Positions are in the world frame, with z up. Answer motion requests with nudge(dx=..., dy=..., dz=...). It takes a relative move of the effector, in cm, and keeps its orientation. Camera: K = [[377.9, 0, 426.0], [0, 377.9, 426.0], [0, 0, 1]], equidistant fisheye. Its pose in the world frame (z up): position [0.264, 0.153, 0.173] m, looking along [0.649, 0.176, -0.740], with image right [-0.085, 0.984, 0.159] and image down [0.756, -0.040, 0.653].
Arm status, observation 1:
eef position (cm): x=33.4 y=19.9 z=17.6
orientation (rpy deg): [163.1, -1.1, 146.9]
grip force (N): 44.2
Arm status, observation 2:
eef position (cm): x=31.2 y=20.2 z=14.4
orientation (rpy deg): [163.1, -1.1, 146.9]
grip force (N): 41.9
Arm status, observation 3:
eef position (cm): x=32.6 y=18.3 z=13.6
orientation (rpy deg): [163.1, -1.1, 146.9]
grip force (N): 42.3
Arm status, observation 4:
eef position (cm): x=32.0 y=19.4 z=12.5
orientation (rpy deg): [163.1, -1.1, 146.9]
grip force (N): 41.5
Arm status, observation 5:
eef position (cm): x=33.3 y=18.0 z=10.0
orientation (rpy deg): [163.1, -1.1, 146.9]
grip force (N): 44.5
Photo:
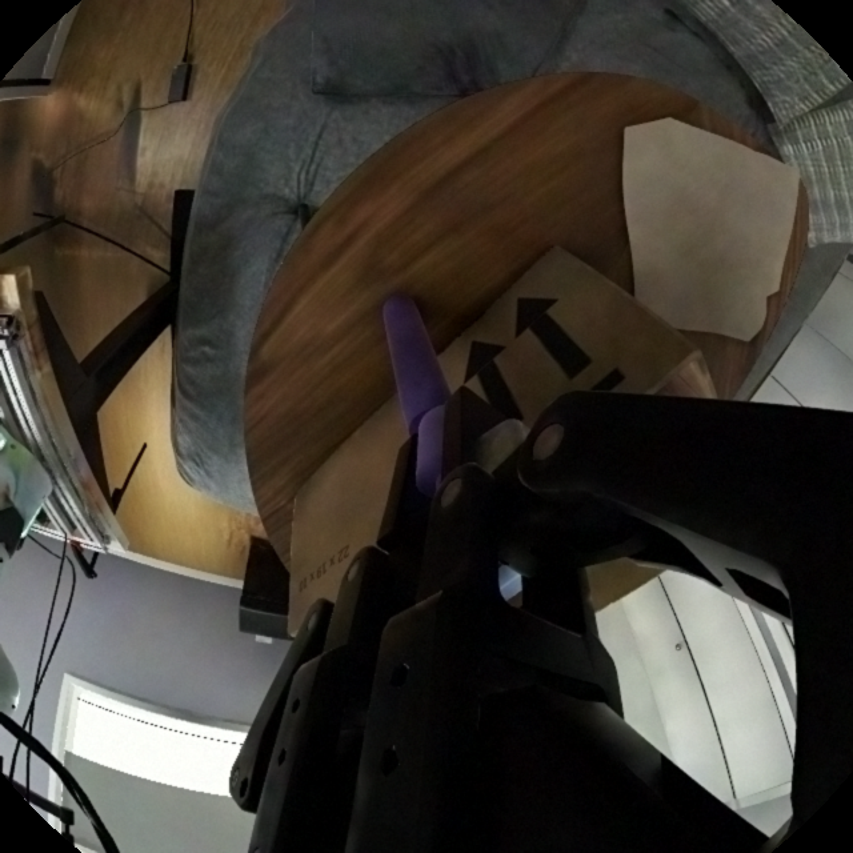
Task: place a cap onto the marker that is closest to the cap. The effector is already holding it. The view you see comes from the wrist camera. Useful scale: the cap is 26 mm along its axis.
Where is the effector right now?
x=33.3 y=18.0 z=10.0
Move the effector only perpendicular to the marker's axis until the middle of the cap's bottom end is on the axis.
nudge(dx=0.7, dy=-0.2, dz=0.0)
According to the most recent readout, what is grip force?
44.5 N
